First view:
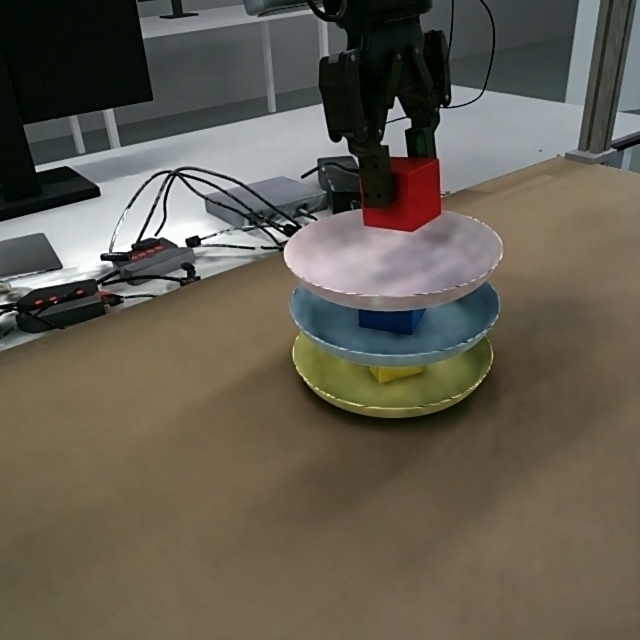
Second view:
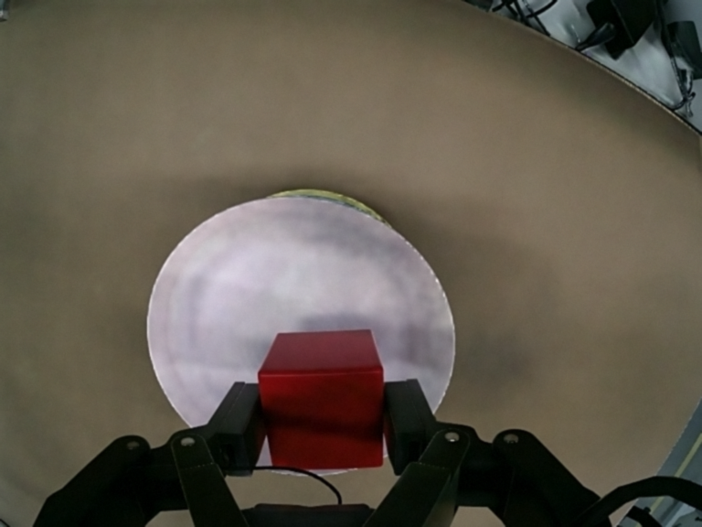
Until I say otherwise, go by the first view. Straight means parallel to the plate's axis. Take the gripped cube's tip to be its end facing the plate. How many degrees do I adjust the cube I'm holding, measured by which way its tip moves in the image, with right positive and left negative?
-4.5°
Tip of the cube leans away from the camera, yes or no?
No
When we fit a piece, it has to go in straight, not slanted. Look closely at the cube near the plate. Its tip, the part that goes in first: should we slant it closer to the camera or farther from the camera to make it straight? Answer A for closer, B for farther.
B
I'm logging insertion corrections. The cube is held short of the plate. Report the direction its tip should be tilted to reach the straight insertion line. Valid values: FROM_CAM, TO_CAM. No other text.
FROM_CAM
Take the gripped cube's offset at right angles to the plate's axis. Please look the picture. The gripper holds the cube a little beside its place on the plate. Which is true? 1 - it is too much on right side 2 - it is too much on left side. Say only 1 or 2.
1
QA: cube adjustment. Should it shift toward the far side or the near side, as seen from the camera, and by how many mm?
Near side, 16 mm
